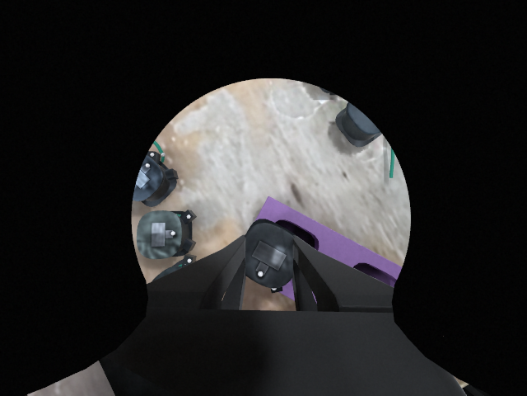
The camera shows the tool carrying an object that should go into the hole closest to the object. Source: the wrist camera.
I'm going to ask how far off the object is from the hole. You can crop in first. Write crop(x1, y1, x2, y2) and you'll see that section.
crop(180, 160, 360, 340)
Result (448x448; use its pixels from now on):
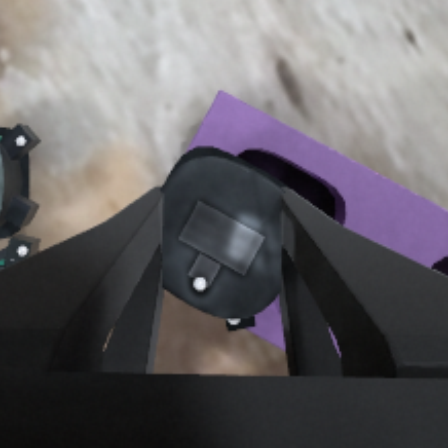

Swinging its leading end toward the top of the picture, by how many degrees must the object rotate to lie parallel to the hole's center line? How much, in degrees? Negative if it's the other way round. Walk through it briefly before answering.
Leading end at (218, 229)
20 mm back along its center line: (217, 243)
If it were straight, that would be at (217, 240)
The difference has a component of 3.3 px toward the bottom of the picture
At about 4.62 px/mm, that's 3.3 / 4.62 = 0.7 mm
Its back end leans asin(0.7 / 20) = 2° that way, so its leading end points toward the top of the picture
Answer: -2

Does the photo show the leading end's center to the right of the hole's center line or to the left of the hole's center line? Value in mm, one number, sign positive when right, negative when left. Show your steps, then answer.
Leading end at (218, 229), hole at (268, 227)
Gap along the axis ≈ 12.9 mm
Pushed straight in, it lands at (218, 224)
Its miss has a component of 50.1 px left
Scale that way ≈ 3.55 px/mm
Offset = 50.1 / 3.55 = 14.1 mm
Answer: -14.1

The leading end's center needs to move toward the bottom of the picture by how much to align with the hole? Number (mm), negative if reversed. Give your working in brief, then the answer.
Leading end at (218, 229), hole at (268, 227)
Gap along the axis ≈ 12.9 mm
Pushed straight in, it lands at (218, 224)
Its miss has a component of 2.5 px toward the top of the picture
Scale that way ≈ 3.63 px/mm
Offset = 2.5 / 3.63 = 0.7 mm
Answer: 0.7
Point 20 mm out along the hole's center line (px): (275, 236)
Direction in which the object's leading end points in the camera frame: [0.03, 0.10, 1.00]
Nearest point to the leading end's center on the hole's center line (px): (273, 232)
